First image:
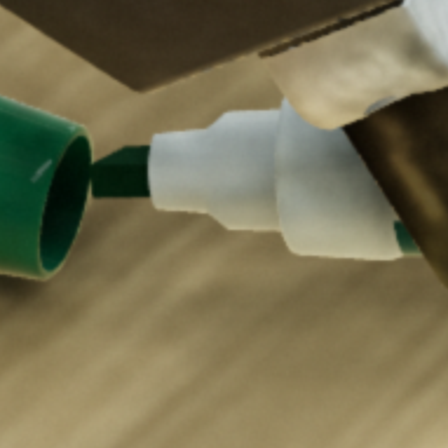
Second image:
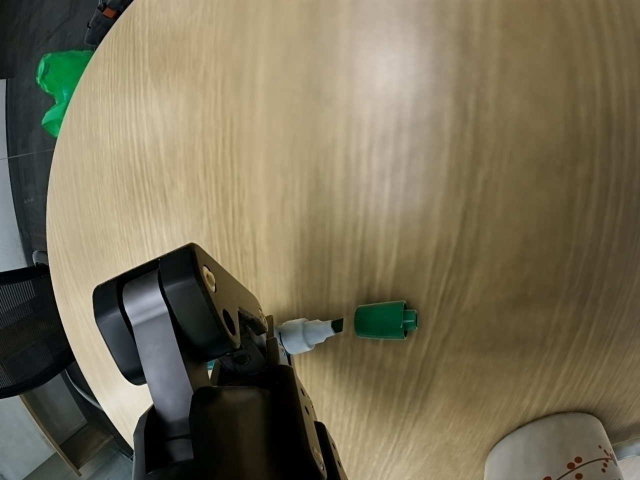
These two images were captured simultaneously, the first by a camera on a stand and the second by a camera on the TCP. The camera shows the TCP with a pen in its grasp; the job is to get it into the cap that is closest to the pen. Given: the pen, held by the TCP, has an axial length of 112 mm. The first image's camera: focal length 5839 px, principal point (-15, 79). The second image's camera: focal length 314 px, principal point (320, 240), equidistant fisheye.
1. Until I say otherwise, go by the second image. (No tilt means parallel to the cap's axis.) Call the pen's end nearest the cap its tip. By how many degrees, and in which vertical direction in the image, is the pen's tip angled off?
14.4° up
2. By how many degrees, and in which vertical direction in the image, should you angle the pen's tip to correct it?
14.4° down
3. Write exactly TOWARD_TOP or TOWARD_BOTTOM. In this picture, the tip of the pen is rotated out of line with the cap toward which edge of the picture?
TOWARD_TOP
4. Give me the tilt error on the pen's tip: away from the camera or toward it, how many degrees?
Away from the camera, 3.3°
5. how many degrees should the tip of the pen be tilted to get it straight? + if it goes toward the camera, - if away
+3.3°
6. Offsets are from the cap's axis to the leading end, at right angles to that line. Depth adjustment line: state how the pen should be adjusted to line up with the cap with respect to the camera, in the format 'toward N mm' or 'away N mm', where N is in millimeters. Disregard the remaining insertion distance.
away 8.5 mm
